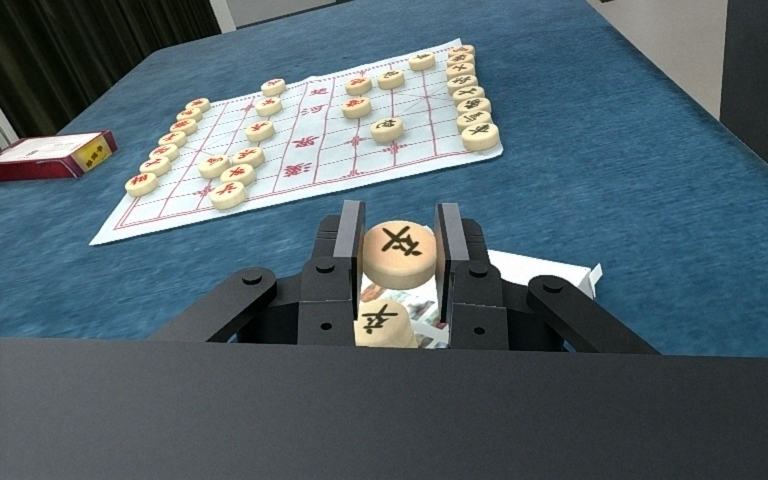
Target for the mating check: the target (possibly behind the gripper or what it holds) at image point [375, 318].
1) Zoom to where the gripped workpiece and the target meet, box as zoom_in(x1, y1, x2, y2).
zoom_in(290, 190, 550, 450)
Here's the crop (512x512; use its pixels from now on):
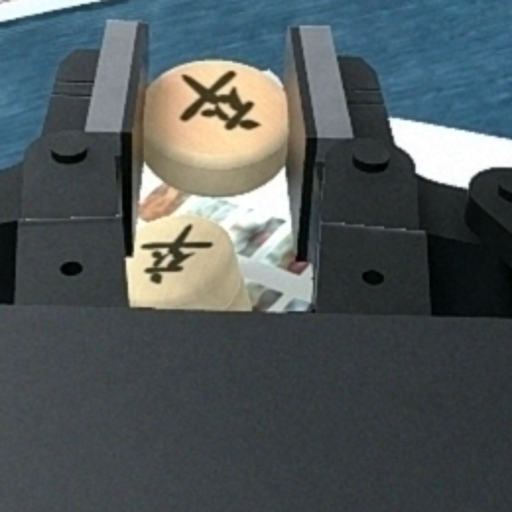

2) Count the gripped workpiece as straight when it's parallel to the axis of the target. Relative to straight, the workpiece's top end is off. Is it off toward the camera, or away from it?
toward

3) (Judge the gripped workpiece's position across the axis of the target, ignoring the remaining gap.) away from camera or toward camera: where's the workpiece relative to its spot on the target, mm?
toward camera, 15.7 mm

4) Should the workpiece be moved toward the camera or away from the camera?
away from the camera

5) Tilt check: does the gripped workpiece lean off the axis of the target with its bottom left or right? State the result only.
left

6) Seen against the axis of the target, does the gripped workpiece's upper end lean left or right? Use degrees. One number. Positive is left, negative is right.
-12.7
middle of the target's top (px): (168, 253)
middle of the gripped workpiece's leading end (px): (214, 148)
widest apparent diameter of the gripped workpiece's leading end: 150 px
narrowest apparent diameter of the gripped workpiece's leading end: 104 px
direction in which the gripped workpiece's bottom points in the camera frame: [-0.01, 0.75, 0.66]
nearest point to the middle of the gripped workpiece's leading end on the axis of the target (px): (124, 123)
